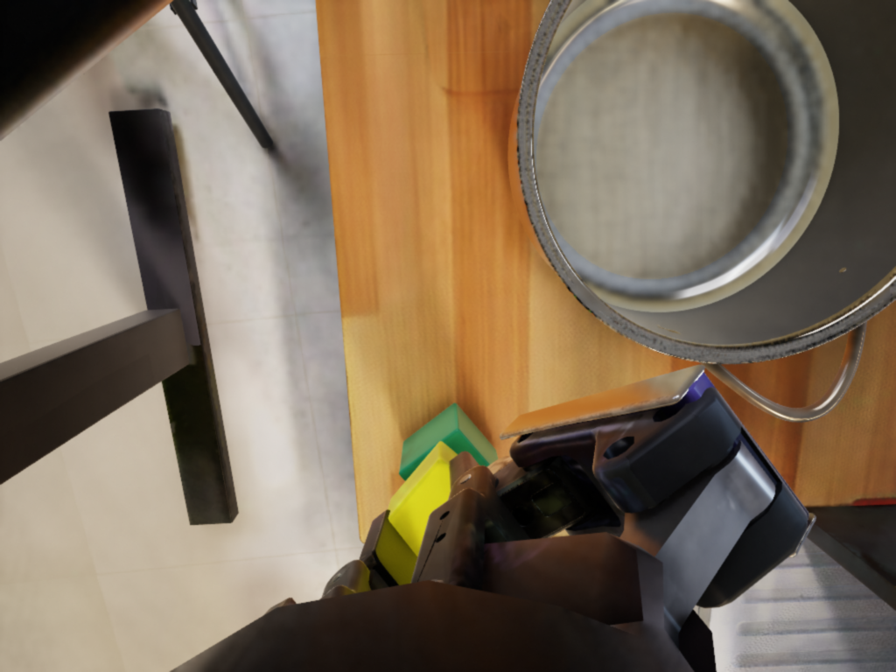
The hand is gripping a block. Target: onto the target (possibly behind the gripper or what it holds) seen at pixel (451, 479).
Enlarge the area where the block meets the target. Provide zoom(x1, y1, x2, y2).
zoom(350, 350, 580, 580)
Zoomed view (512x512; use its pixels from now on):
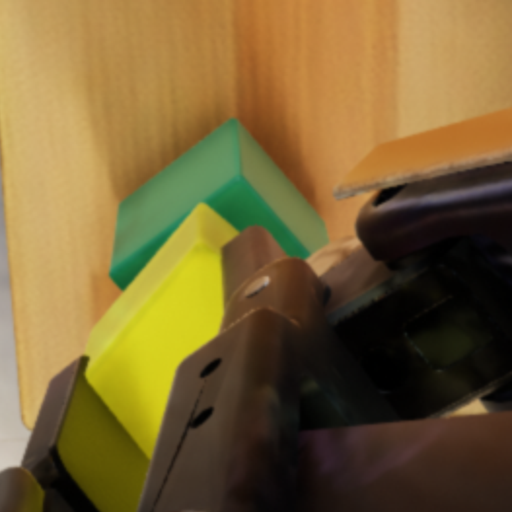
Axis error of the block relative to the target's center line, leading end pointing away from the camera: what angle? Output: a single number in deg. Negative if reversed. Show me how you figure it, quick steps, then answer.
Leading end at (211, 321)
10 mm back along its center line: (211, 340)
If it were straight, that would be at (212, 354)
The difference has a component of 12.3 px nearer to the camera
At about 5.65 px/mm, that's 12.3 / 5.65 = 2.2 mm
Its back end leans asin(2.2 / 10) = 13° that way, so its leading end points further from the camera
Answer: 13
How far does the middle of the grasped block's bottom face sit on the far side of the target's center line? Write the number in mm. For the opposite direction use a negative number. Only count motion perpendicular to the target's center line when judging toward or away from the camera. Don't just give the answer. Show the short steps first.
Leading end at (211, 321), target at (226, 287)
Gap along the axis ≈ 4.4 mm
Pushed straight on, it lands at (211, 308)
Its miss has a component of 20.2 px further from the camera
Scale that way ≈ 5.32 px/mm
Offset = 20.2 / 5.32 = 3.8 mm
Answer: 3.8
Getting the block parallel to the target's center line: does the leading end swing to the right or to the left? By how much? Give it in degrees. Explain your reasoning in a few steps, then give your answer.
Leading end at (211, 321)
10 mm back along its center line: (211, 340)
If it were straight, that would be at (212, 354)
The difference has a component of 0.7 px to the left
At about 6.28 px/mm, that's 0.7 / 6.28 = 0.1 mm
Its back end leans asin(0.1 / 10) = 1° that way, so its leading end points to the right
Answer: Left, 1 degree
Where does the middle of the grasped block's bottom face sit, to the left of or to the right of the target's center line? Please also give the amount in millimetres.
Left, 2.8 mm
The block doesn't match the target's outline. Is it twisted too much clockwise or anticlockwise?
anticlockwise
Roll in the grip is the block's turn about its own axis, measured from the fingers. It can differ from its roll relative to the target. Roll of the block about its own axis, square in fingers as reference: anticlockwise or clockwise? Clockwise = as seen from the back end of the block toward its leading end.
Anticlockwise
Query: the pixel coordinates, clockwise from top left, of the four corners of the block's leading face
(201, 198), (334, 311), (221, 443), (88, 331)
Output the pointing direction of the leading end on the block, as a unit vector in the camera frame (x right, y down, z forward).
[0.00, -0.01, 1.00]
